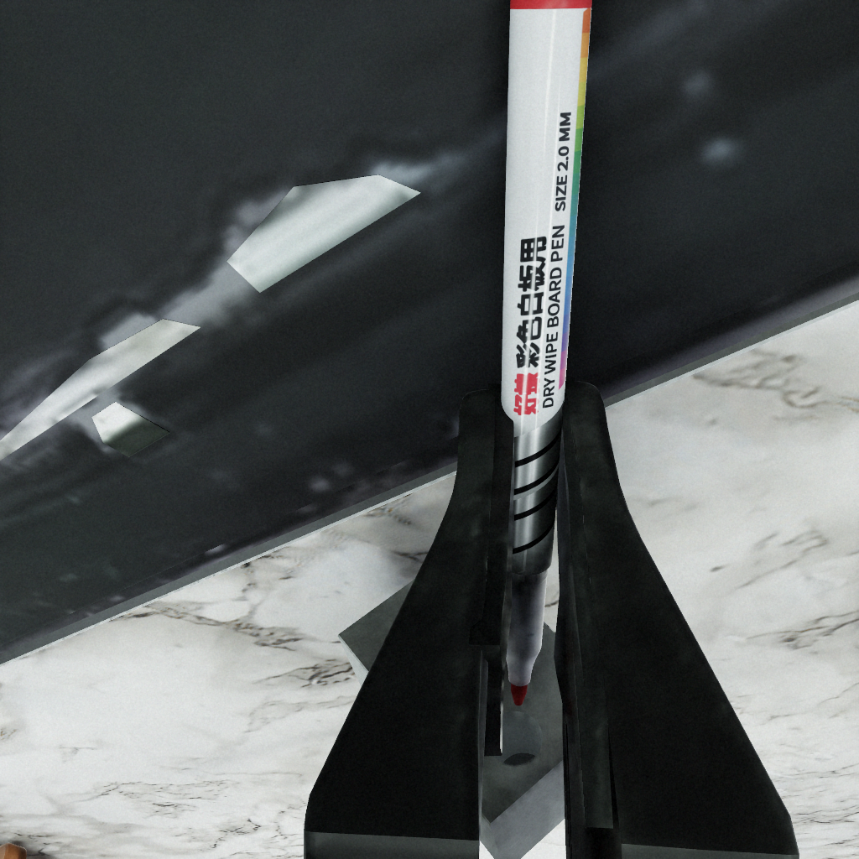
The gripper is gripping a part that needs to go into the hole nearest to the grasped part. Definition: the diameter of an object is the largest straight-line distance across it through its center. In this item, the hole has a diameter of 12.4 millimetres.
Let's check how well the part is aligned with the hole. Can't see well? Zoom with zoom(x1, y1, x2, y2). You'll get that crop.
zoom(390, 510, 650, 770)
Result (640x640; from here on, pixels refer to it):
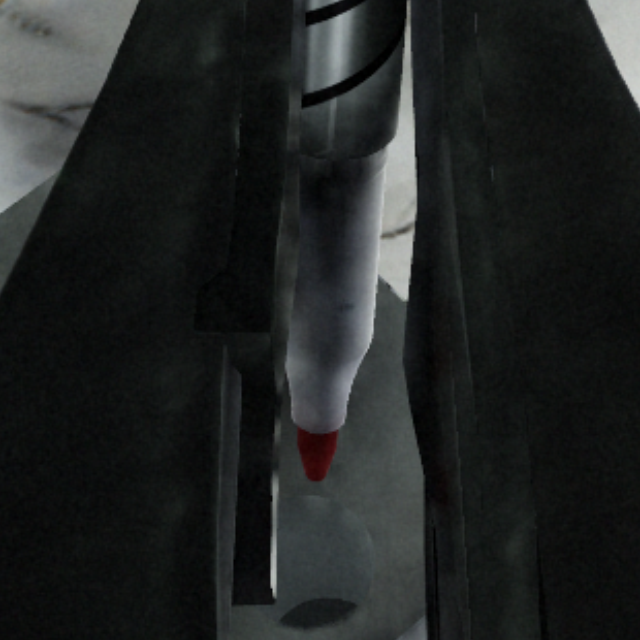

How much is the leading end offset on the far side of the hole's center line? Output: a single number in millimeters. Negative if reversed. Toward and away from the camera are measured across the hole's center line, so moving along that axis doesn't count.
0

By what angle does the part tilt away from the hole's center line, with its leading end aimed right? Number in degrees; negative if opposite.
-11

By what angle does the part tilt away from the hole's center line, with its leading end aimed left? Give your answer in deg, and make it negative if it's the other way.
+11

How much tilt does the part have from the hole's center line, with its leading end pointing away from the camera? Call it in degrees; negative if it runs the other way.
-17

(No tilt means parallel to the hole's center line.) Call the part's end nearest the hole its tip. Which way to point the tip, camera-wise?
Away from the camera.
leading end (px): [315, 477]
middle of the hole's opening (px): [306, 560]
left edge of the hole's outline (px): [238, 574]
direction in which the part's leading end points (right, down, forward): [0.01, 0.89, 0.45]
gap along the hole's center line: 15 mm
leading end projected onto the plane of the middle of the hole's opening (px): [331, 558]
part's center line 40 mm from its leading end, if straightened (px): [262, 211]
